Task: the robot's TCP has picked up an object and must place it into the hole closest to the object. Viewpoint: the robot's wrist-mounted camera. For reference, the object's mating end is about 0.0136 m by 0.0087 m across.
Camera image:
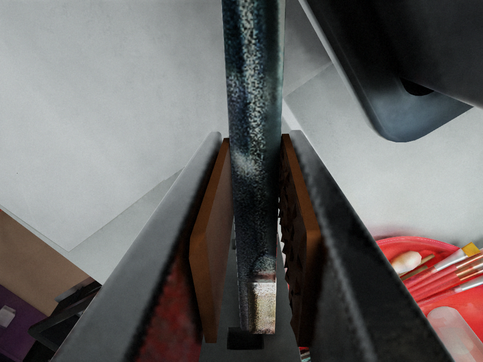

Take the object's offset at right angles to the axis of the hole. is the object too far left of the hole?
no
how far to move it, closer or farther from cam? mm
closer, 4.8 mm
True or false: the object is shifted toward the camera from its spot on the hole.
False
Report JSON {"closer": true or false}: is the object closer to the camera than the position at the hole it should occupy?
{"closer": false}
